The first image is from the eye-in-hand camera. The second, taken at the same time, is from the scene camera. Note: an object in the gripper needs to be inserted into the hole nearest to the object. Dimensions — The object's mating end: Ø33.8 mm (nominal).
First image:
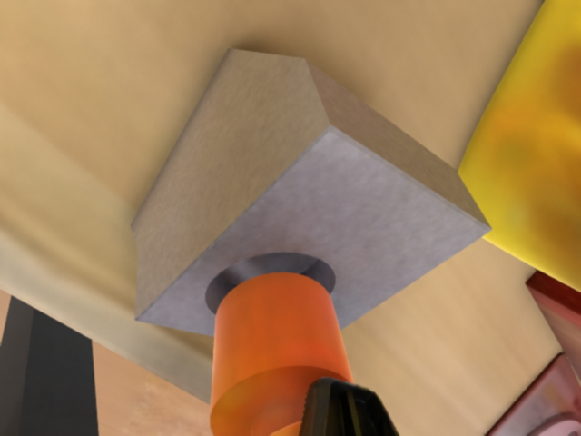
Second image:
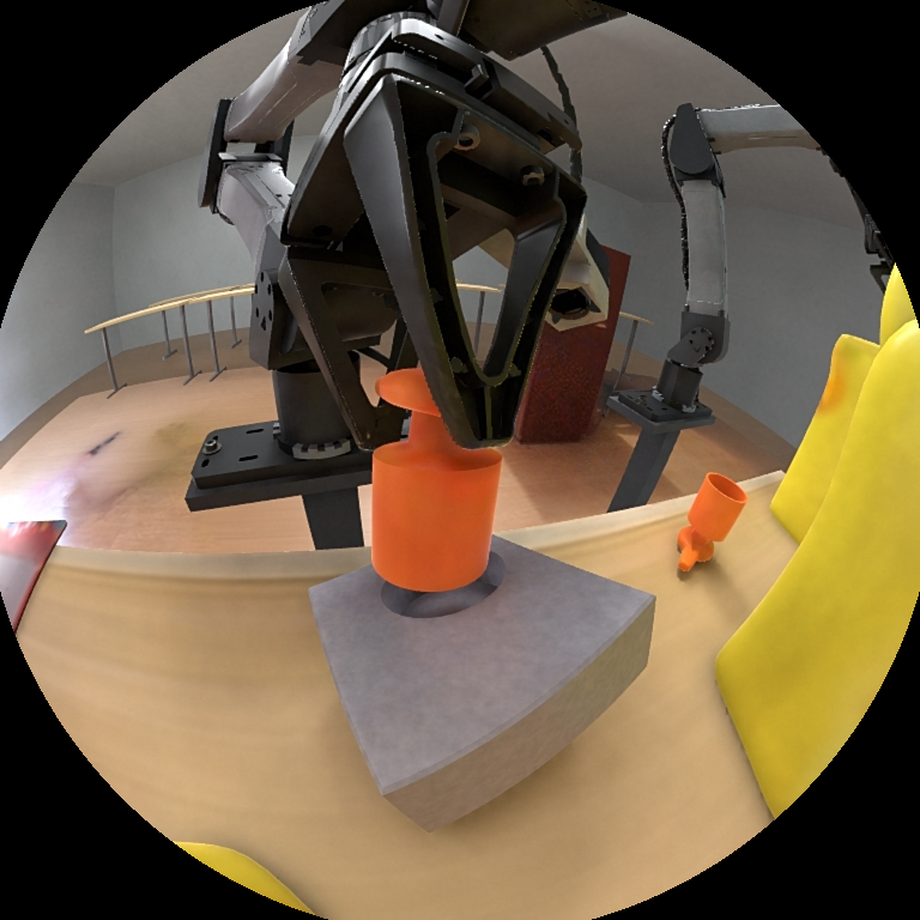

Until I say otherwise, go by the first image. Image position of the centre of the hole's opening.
(271, 292)
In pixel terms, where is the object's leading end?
(275, 318)
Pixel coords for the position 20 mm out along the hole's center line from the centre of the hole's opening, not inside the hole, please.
(283, 358)
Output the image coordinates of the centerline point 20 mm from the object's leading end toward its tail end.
(285, 378)
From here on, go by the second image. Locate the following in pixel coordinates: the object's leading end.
(429, 556)
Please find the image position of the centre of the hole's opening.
(442, 577)
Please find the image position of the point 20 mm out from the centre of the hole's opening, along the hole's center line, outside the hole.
(425, 515)
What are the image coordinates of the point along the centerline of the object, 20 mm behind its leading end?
(430, 491)
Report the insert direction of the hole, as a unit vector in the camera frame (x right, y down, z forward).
[0.22, 0.96, 0.19]
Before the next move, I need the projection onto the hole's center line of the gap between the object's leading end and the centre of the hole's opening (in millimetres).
7.2
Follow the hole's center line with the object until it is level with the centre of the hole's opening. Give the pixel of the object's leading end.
(436, 577)
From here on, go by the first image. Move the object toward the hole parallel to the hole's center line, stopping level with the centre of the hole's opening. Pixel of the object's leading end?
(271, 296)
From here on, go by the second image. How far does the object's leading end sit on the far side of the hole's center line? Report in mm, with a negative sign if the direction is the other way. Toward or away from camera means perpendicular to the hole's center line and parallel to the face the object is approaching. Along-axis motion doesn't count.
1.2
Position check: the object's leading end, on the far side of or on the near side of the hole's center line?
far side
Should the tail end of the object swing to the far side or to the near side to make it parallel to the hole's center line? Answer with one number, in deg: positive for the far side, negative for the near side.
7
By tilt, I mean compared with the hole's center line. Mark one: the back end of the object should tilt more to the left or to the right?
left
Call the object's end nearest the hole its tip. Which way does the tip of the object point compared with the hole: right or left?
Left
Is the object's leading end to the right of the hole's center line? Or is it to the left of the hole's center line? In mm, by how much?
1.8 mm left
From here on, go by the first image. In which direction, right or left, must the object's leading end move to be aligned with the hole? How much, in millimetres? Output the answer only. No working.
0.4 mm right
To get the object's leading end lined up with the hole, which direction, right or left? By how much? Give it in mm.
0.4 mm right
